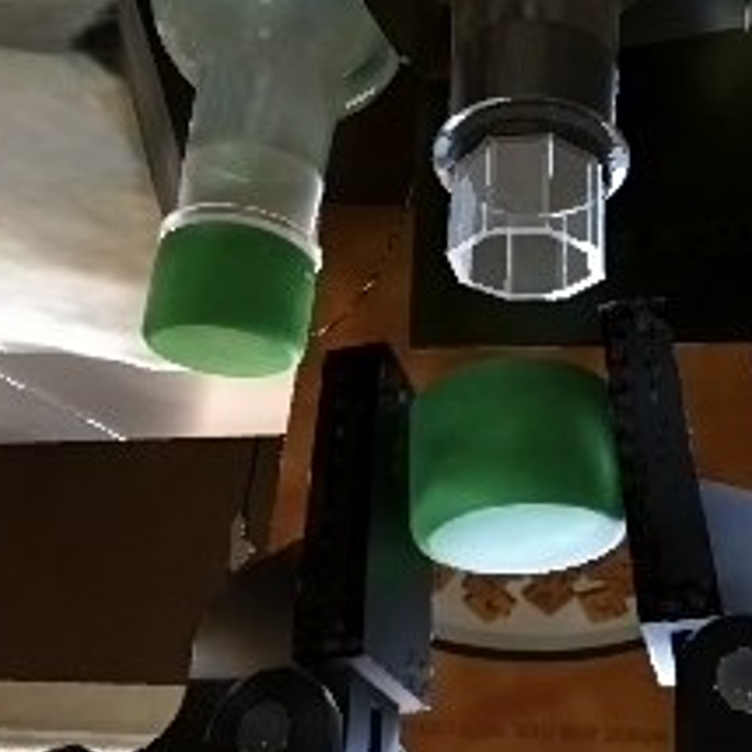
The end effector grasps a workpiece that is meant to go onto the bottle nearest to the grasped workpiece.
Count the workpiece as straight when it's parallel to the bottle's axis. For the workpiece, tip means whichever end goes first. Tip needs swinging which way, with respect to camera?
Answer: Toward the camera.

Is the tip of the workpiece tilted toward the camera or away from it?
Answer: away

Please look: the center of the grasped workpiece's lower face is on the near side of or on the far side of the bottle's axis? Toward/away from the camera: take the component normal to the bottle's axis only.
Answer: far side

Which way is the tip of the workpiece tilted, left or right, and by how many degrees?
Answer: Left, 5 degrees
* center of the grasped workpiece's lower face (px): (513, 410)
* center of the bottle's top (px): (526, 266)
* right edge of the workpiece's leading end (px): (616, 406)
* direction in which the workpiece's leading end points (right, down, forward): [-0.05, -0.83, 0.56]
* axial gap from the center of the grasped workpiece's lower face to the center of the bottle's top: 18.1 mm
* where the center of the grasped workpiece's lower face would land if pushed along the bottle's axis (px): (518, 281)
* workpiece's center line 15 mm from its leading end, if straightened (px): (509, 531)
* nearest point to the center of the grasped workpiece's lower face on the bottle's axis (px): (521, 399)
